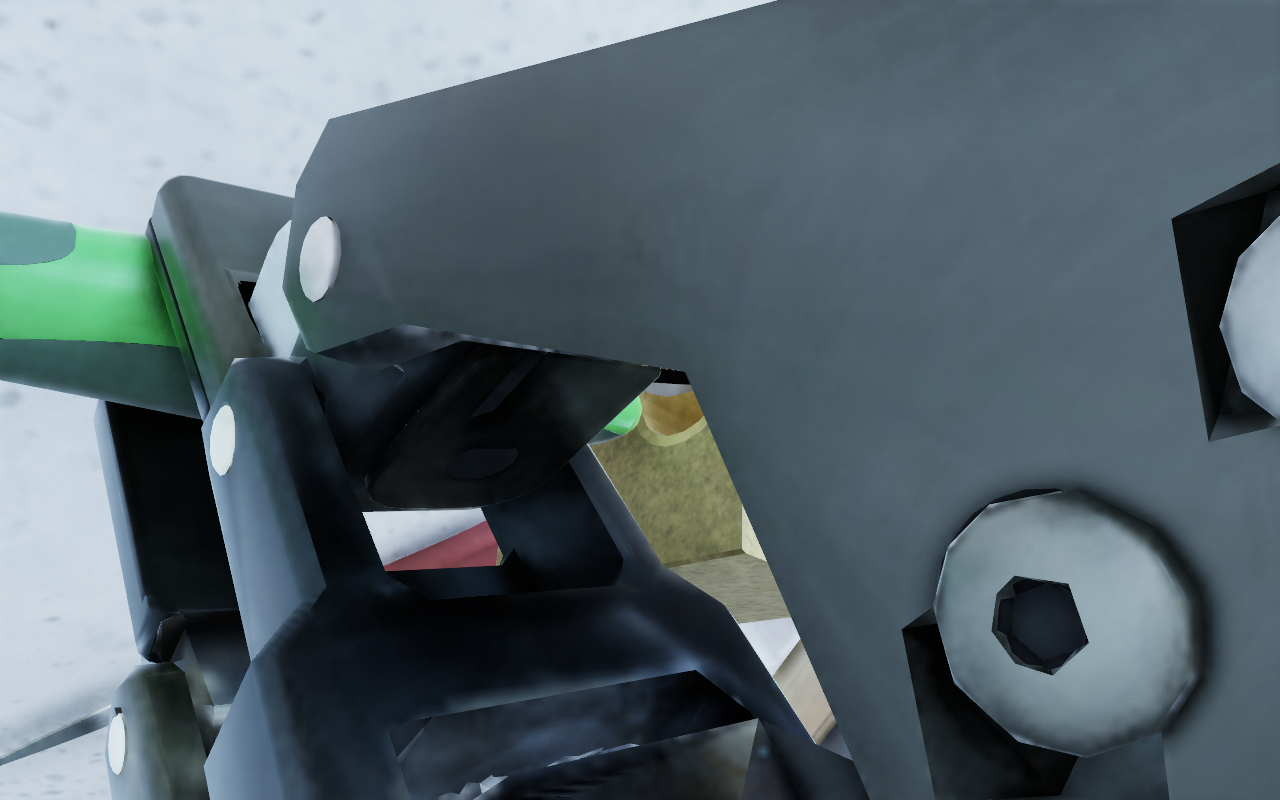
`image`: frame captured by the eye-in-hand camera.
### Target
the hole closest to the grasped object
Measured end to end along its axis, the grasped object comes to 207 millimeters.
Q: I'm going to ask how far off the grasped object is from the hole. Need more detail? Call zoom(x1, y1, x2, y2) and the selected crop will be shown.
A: zoom(510, 290, 790, 570)
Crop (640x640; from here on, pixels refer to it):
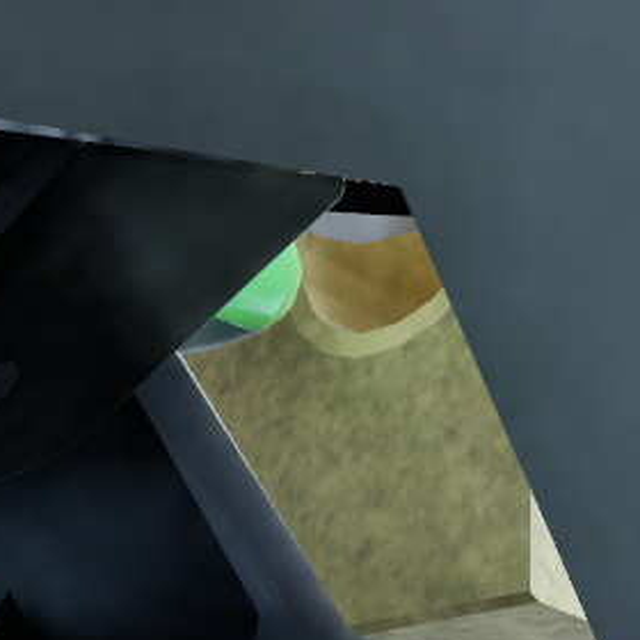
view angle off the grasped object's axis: 49.0 deg
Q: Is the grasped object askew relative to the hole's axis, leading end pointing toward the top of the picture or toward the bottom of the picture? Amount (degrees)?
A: up, 12.3 deg
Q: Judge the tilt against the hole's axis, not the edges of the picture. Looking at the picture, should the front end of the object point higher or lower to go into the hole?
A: lower
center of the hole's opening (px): [387, 224]
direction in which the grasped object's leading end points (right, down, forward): [0.74, 0.14, 0.66]
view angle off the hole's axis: 48.3 deg
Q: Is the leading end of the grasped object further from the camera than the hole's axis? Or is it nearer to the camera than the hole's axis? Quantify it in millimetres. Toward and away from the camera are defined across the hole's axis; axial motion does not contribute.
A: further, 3.2 mm
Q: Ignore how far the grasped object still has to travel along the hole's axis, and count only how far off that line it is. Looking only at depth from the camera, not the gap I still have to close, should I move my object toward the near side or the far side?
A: Toward the near side.
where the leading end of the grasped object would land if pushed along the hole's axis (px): [317, 293]
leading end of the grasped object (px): [285, 277]
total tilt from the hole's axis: 12.6 deg
